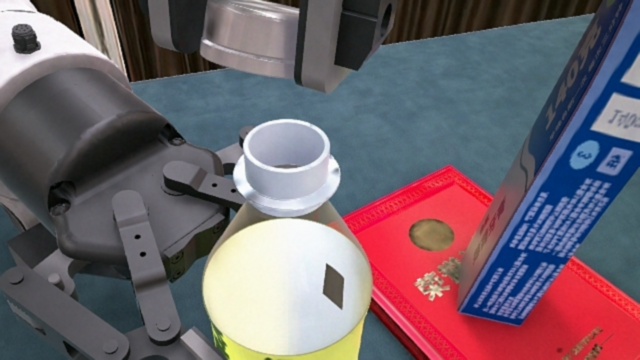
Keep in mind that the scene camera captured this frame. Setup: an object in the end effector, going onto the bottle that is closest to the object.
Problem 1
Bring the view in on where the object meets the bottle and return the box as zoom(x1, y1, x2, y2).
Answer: zoom(100, 0, 440, 340)
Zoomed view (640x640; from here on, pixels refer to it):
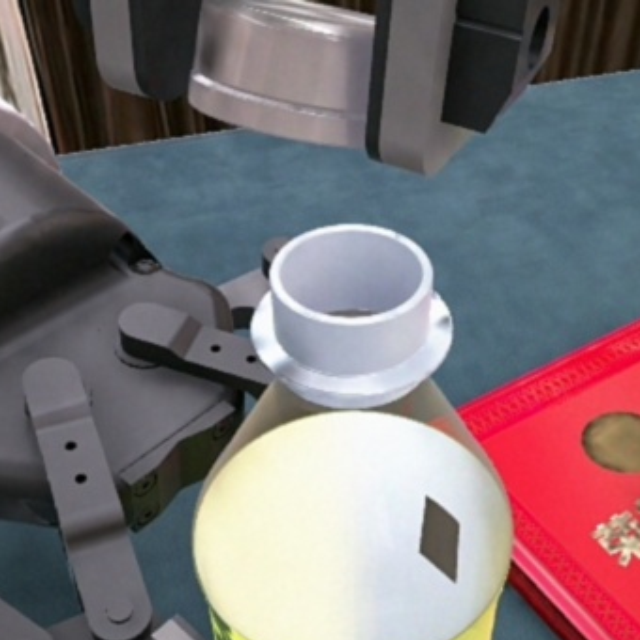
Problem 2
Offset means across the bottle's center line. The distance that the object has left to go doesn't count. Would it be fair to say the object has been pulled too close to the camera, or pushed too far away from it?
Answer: pulled
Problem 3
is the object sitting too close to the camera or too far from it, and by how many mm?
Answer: too close to the camera, 11.3 mm
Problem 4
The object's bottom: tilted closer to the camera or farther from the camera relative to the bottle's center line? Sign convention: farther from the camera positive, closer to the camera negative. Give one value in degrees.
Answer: -19
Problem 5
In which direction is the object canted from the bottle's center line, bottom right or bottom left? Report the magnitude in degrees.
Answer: 10 degrees left
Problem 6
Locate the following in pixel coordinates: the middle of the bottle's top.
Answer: (351, 269)
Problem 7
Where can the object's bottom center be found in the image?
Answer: (305, 118)
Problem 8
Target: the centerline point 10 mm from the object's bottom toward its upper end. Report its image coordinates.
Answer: (318, 33)
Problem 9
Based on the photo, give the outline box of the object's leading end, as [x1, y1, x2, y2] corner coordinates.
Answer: [187, 90, 419, 150]
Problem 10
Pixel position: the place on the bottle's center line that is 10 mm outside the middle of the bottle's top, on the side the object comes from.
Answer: (351, 215)
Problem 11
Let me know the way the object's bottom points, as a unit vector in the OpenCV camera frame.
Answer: [-0.19, 0.91, 0.37]
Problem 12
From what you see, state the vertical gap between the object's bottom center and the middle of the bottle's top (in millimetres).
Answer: 32.2
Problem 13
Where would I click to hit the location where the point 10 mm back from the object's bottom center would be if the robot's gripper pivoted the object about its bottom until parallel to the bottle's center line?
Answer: (302, 40)
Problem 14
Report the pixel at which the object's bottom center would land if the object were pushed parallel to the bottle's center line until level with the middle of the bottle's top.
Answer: (313, 319)
